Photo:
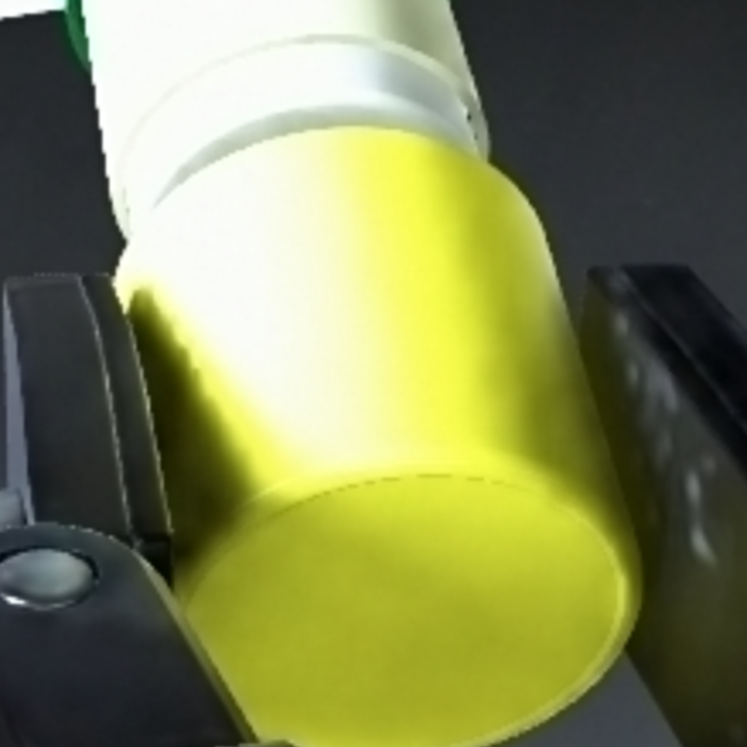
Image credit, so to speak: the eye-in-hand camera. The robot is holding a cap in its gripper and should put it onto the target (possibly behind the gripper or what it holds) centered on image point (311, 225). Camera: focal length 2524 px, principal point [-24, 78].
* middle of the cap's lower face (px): [329, 292]
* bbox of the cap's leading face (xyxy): [111, 126, 547, 440]
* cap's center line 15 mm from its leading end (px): [363, 453]
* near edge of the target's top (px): [283, 100]
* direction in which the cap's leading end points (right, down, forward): [-0.04, -0.63, 0.77]
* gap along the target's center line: 3.7 mm
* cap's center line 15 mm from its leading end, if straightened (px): [368, 463]
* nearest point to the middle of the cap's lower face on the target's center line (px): [320, 264]
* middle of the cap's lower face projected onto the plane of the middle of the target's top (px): [320, 253]
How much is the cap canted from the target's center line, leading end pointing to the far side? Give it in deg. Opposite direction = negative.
4
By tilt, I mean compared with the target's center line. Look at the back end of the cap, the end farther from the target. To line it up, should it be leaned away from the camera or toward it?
Away
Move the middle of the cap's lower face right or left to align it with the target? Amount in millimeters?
0.2 mm left
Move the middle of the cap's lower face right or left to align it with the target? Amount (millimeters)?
0.2 mm left
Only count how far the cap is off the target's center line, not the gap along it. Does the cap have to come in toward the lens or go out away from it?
in
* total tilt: 4°
